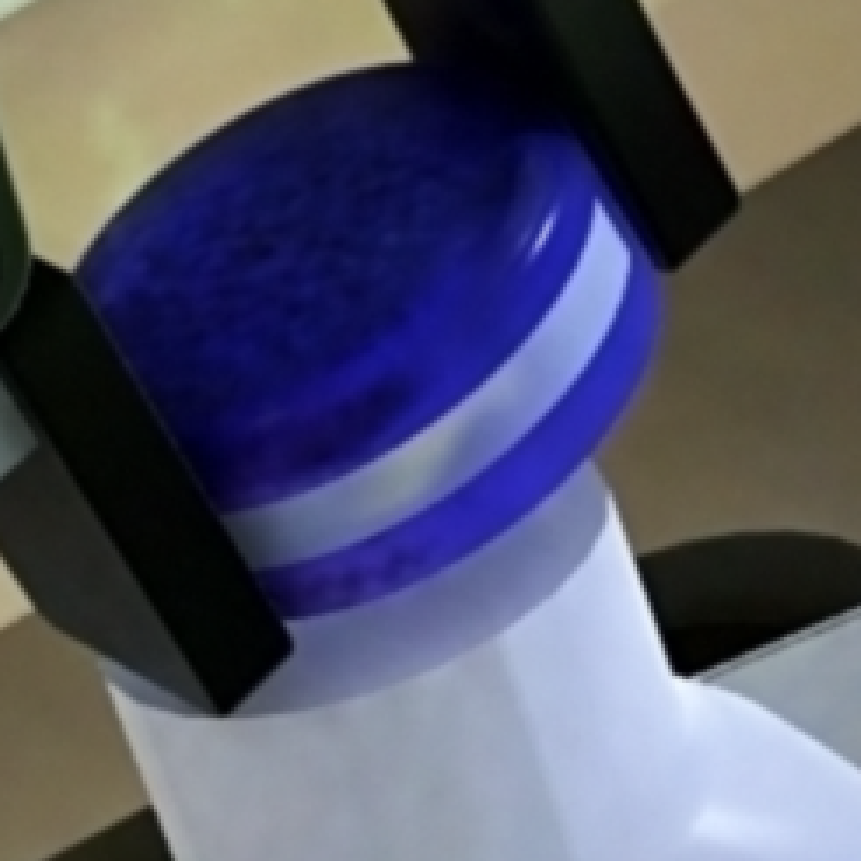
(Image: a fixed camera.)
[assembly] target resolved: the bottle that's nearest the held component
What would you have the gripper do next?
Tilt the held component's top 11° right and 8° away from the camera, pivoting on its bottom. Shift the held component 6 mm left and 3 mm toward the camera. Then slide it straight on.
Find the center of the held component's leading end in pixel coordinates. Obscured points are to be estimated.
[395, 414]
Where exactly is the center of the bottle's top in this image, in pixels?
[349, 568]
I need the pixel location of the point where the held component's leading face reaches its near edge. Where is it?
[460, 568]
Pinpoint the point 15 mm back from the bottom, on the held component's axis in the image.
[293, 252]
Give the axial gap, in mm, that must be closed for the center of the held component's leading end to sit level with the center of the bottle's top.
8 mm
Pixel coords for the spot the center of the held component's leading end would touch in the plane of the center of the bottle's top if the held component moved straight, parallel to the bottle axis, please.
[432, 517]
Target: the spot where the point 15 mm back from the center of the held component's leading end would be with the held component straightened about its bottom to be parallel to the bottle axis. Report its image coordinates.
[326, 221]
